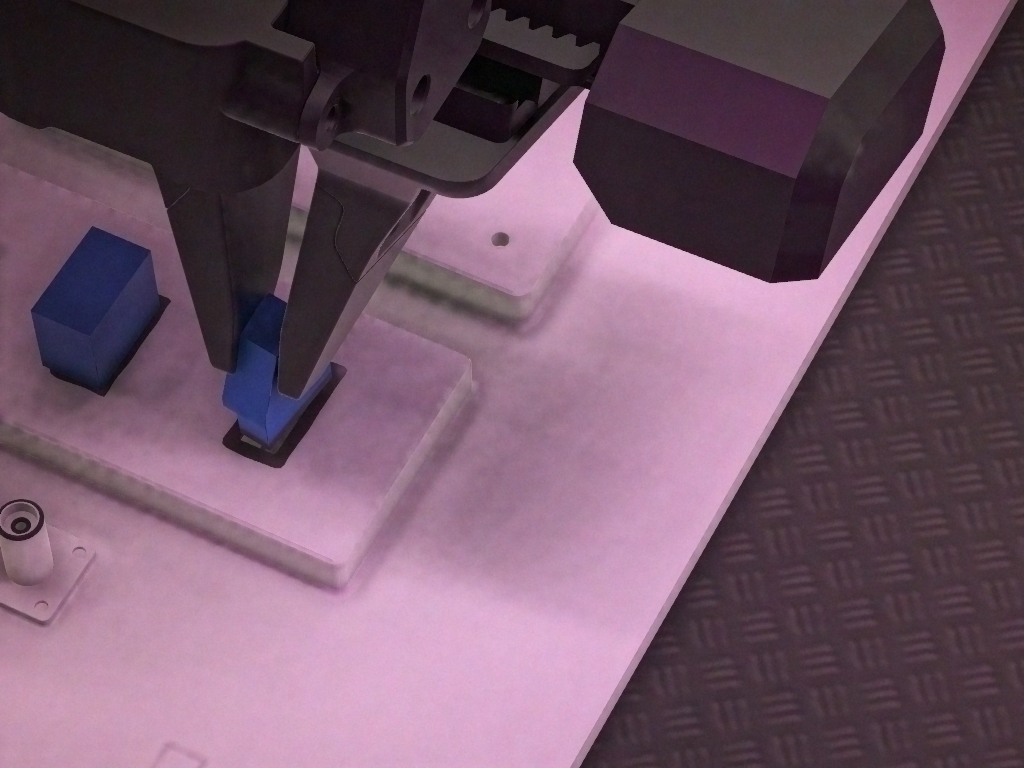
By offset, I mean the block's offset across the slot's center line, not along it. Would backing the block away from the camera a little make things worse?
No
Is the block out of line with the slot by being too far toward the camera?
Yes
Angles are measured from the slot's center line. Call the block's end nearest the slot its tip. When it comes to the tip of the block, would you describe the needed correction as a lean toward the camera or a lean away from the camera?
Toward
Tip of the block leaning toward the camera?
No
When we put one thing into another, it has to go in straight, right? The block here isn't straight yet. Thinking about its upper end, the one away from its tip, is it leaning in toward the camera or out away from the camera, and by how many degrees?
In toward the camera, 3 degrees.
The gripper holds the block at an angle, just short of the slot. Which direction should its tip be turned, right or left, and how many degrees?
Left, 2 degrees
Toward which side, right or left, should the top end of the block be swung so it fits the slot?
right
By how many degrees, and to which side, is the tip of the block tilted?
2° to the right
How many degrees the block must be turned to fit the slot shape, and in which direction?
8° counterclockwise
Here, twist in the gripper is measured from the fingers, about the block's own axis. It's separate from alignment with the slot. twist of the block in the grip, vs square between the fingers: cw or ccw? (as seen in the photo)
cw
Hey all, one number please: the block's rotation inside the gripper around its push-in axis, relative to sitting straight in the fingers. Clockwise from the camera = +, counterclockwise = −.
10°
